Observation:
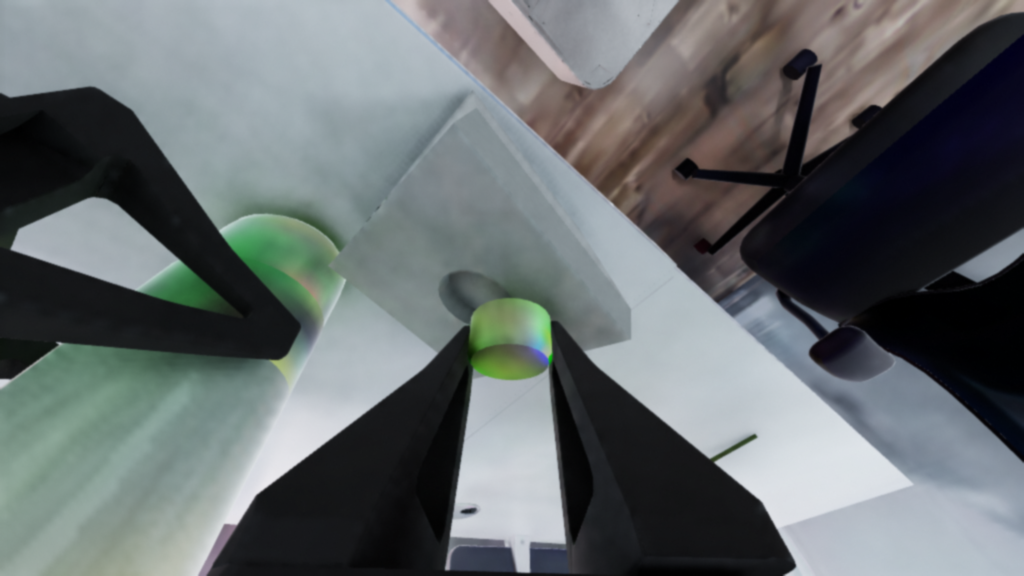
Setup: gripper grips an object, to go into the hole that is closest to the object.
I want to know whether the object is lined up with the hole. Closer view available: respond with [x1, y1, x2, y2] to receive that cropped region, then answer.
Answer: [390, 210, 640, 460]
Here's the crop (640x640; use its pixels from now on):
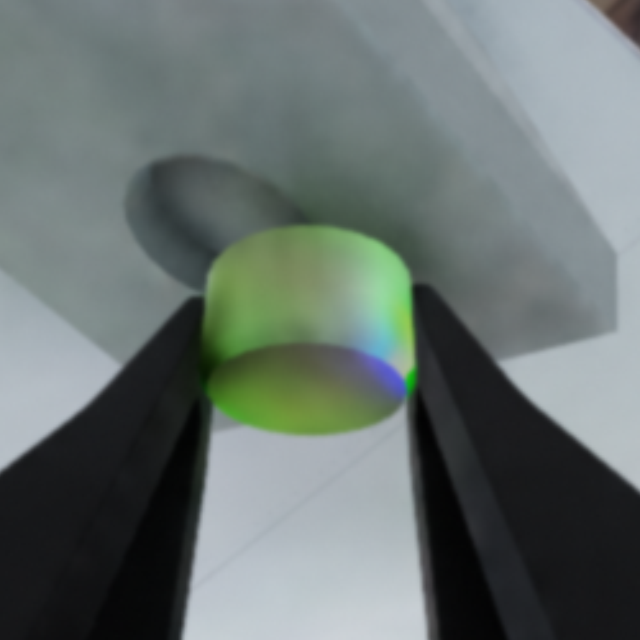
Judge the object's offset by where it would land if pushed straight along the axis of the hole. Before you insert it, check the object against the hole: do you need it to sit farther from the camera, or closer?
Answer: Farther
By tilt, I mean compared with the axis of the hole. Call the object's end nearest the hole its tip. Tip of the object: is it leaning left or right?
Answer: Left.
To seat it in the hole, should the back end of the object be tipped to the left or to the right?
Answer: left
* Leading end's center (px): [309, 288]
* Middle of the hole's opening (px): [219, 236]
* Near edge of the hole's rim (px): [245, 167]
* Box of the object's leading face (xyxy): [208, 225, 411, 341]
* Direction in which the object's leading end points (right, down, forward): [0.02, -0.76, 0.65]
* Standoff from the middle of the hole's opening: 10 mm
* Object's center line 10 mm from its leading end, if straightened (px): [289, 341]
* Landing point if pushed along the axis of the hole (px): [326, 244]
